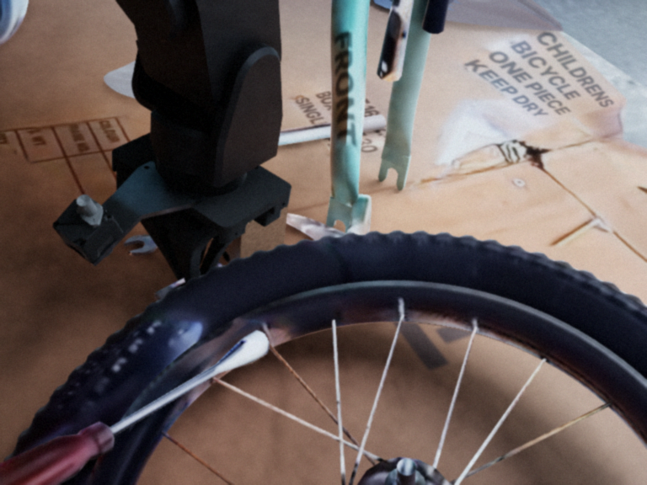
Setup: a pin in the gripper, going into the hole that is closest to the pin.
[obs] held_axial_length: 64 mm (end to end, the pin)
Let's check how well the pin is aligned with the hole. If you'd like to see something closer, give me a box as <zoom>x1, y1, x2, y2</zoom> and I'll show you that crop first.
<zoom>160, 220, 260, 320</zoom>
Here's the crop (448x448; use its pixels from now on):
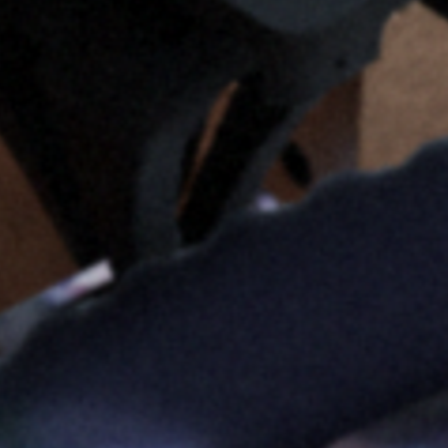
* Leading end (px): (265, 203)
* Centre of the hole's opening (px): (296, 164)
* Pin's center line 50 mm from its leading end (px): (51, 314)
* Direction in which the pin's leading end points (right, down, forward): [0.57, -0.32, 0.76]
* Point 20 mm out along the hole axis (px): (197, 209)
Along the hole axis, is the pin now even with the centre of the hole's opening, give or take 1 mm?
No
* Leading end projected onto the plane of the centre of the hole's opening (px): (292, 191)
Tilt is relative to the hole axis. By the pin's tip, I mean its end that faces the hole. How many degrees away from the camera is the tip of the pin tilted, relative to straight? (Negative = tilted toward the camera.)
14°
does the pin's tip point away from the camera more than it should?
yes
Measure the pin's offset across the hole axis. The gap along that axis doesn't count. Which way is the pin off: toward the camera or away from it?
Away from the camera, 5.2 mm.
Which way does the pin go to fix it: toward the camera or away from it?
Toward the camera, 5.2 mm.
